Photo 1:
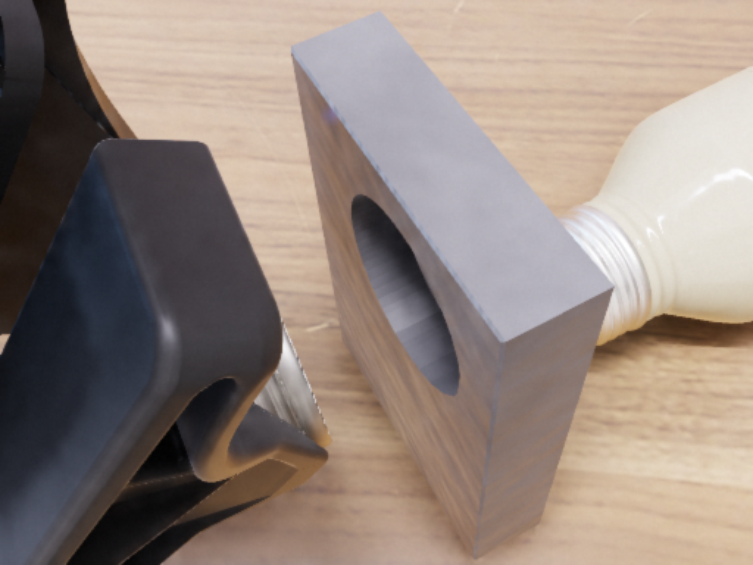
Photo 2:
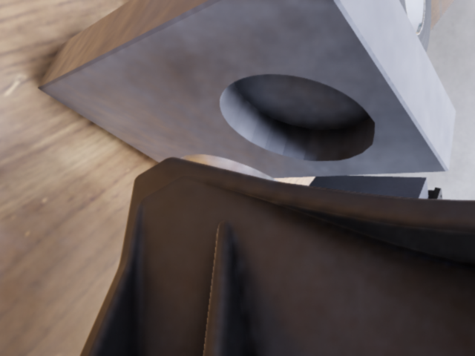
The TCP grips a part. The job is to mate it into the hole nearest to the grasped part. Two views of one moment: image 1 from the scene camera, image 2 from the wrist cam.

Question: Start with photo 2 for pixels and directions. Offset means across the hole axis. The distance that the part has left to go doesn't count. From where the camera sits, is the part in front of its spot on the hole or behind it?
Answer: behind
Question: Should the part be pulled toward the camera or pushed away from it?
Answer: pulled
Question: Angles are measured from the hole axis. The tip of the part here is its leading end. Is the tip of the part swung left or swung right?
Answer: It's swung right.
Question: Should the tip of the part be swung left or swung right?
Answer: It should be swung left.
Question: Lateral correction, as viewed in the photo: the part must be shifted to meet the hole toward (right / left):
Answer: Right
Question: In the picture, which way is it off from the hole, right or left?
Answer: left
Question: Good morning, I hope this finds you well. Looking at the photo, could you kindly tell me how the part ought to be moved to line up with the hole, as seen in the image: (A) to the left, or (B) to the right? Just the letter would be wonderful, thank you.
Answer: B
